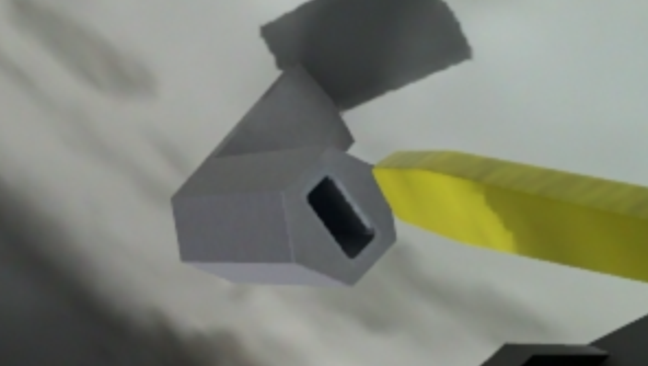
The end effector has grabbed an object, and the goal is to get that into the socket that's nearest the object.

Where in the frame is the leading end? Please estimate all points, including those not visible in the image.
[396, 184]

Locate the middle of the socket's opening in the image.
[341, 216]

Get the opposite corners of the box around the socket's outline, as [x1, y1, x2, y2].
[304, 169, 377, 262]

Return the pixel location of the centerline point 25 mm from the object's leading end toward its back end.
[472, 200]

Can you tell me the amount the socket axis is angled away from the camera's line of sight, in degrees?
33

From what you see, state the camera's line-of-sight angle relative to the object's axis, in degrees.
26

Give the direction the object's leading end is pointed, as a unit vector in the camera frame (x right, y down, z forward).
[-0.30, -0.03, 0.95]

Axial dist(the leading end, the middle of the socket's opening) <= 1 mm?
no

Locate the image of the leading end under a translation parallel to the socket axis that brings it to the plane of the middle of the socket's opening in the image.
[325, 189]

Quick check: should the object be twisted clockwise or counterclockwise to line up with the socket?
counterclockwise

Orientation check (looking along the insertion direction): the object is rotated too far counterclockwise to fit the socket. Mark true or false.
False

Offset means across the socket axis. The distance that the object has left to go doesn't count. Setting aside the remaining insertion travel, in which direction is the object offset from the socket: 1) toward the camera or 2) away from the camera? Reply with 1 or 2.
1

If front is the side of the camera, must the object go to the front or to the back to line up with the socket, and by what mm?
To the back, 3.0 mm.

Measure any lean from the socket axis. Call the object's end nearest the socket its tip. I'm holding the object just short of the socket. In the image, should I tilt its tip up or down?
Down

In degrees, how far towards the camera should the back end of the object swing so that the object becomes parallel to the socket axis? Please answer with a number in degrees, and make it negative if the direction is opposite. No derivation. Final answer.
-10

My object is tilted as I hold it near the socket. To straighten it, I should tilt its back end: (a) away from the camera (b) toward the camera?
a

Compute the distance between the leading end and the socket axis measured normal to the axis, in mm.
5.5
